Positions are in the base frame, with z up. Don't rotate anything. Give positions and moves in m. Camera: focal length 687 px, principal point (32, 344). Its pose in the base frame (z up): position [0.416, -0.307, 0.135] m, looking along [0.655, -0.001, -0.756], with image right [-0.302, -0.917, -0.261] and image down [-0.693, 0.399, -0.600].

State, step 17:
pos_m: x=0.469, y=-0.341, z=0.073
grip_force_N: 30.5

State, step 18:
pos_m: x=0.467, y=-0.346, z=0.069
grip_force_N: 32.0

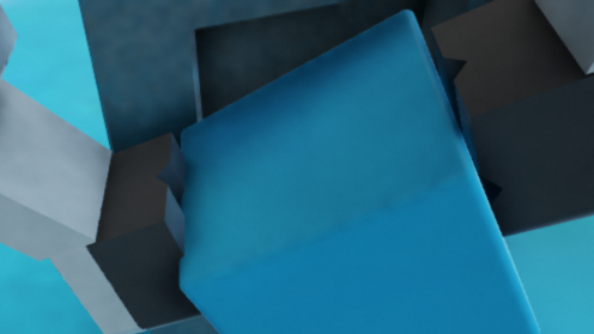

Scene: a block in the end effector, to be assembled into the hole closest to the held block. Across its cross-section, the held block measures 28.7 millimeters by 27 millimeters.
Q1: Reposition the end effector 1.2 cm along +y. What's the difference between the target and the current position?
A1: x=0.000, y=0.012, z=0.000
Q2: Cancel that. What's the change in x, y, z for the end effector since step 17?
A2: x=-0.002, y=-0.005, z=-0.004
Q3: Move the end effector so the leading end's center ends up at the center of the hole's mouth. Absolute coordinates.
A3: x=0.472, y=-0.348, z=0.071
